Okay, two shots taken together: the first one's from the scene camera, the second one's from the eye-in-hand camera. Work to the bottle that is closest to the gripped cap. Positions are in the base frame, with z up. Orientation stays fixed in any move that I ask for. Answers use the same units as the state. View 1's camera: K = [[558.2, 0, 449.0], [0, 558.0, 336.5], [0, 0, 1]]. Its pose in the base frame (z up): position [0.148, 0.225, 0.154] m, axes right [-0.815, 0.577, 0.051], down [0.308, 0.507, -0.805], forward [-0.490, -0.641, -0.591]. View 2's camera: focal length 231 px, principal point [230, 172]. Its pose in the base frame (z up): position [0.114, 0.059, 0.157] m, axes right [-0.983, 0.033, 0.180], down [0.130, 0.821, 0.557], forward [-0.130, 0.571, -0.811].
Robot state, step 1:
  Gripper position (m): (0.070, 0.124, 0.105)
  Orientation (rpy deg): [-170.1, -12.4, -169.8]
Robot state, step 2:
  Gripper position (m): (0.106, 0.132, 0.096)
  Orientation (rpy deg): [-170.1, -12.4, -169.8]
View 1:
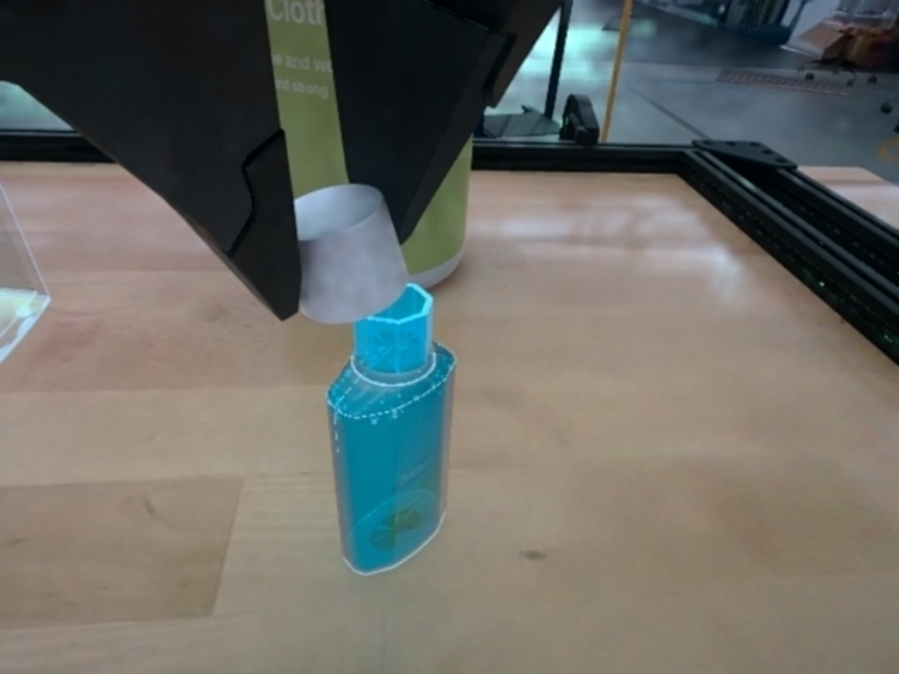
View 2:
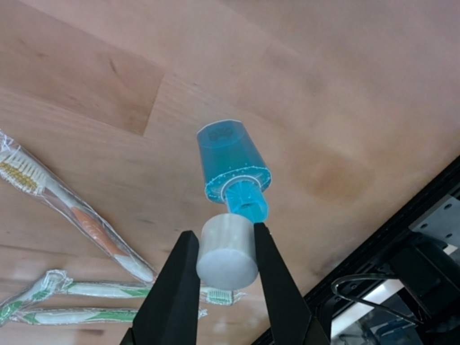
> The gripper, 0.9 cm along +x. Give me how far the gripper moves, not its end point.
(0.009, 0.000, 0.000)
